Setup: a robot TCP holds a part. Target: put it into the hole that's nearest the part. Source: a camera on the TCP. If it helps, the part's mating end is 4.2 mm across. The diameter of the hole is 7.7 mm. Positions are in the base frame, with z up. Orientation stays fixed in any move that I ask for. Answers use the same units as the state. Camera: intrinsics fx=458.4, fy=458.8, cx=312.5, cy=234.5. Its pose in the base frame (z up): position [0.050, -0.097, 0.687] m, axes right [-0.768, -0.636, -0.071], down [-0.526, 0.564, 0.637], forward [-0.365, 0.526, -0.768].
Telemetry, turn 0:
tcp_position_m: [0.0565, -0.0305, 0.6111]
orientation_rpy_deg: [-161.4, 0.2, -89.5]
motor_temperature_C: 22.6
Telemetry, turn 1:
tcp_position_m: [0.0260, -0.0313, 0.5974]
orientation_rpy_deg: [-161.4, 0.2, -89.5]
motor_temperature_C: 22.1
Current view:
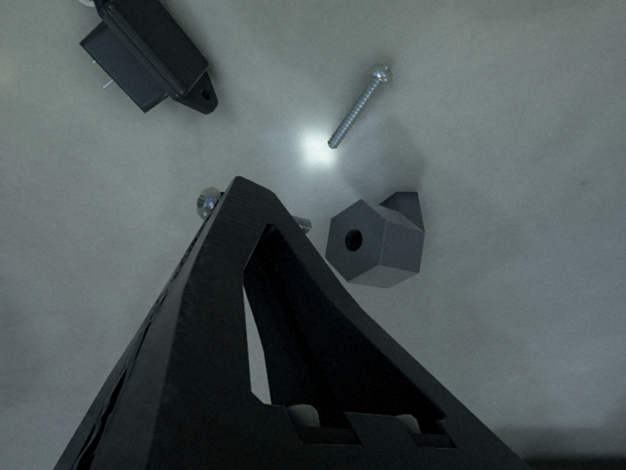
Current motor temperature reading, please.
22.1 C

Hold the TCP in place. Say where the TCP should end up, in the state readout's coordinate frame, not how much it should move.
[0.0260, -0.0313, 0.5974]

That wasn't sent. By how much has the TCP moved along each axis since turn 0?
[-0.0305, -0.0008, -0.0137]

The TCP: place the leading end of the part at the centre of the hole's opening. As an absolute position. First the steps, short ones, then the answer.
Now at [0.0260, -0.0313, 0.5974]
Move by [-0.0224, 0.0061, -0.0176]
x: 0.0260 - 0.0224 = 0.0036
y: -0.0313 + 0.0061 = -0.0252
z: 0.5974 - 0.0176 = 0.5798
So: [0.0036, -0.0252, 0.5798]
